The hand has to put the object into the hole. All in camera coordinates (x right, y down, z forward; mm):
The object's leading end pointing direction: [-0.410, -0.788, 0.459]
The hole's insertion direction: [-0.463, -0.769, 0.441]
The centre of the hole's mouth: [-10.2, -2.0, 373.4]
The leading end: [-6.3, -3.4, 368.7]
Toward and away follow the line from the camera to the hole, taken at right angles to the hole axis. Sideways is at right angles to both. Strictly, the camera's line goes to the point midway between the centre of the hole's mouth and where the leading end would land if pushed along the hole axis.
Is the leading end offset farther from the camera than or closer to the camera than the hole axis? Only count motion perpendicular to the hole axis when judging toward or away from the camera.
closer
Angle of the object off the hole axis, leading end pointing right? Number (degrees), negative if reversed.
3
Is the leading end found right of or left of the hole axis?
right
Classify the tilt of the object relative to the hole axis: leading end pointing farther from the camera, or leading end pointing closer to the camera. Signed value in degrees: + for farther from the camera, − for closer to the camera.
1
